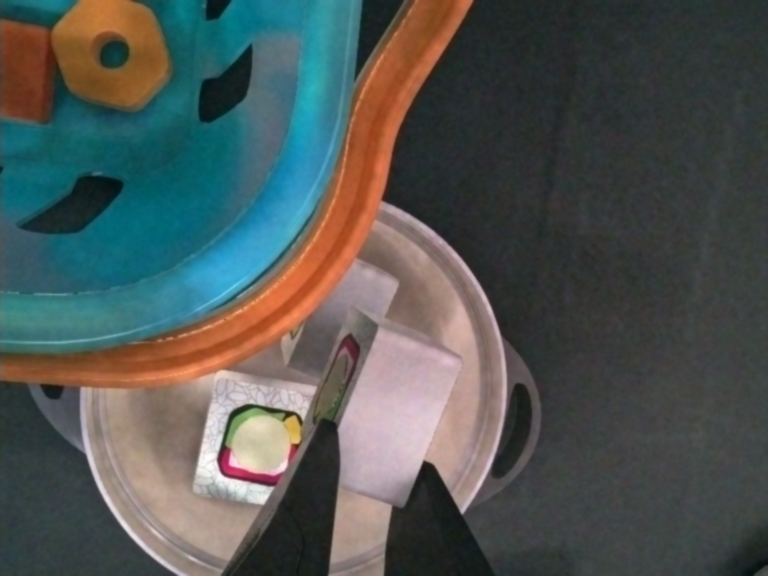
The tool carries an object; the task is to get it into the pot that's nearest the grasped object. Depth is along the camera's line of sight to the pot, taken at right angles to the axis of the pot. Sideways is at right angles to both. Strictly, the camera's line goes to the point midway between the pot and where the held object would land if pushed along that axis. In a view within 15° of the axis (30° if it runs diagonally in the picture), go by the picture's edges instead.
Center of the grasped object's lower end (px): (360, 381)
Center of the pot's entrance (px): (307, 400)
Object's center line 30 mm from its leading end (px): (385, 411)
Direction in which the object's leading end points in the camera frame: [-0.21, -0.10, 0.97]
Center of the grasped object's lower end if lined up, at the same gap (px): (308, 404)
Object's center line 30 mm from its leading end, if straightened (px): (385, 412)
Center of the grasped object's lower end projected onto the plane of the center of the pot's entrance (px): (358, 378)
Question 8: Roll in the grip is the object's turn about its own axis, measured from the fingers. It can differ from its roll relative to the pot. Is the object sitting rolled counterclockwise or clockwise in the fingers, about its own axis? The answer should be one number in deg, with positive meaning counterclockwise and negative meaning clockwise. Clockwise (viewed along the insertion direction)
+4
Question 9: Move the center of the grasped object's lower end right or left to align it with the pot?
Left
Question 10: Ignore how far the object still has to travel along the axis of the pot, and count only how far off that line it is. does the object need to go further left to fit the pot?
yes
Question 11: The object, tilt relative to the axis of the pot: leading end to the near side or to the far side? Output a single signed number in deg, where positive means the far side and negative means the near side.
0
